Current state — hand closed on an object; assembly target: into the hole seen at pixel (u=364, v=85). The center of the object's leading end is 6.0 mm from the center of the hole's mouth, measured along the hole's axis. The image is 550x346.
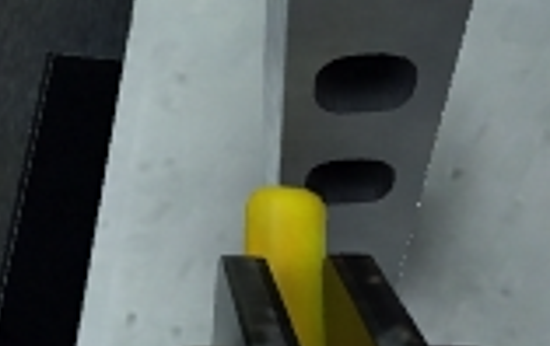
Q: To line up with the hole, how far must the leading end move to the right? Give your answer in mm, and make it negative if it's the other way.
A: 13.3

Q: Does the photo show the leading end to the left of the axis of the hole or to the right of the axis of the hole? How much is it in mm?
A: left, 13.3 mm

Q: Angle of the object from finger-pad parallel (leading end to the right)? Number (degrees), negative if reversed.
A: 2

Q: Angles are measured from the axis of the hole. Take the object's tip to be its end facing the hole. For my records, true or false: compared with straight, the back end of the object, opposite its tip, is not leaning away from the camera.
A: False

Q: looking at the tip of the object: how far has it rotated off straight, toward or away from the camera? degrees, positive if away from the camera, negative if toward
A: -12°

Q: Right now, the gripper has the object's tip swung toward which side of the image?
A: Right

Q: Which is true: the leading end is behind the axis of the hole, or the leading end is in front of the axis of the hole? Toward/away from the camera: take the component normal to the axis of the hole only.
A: behind

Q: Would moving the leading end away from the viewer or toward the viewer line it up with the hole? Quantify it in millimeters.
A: toward, 17.4 mm
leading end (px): (285, 193)
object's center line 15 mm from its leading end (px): (285, 285)
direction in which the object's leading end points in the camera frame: [0.06, -0.96, 0.27]
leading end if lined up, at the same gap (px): (369, 120)
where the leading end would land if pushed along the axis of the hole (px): (282, 161)
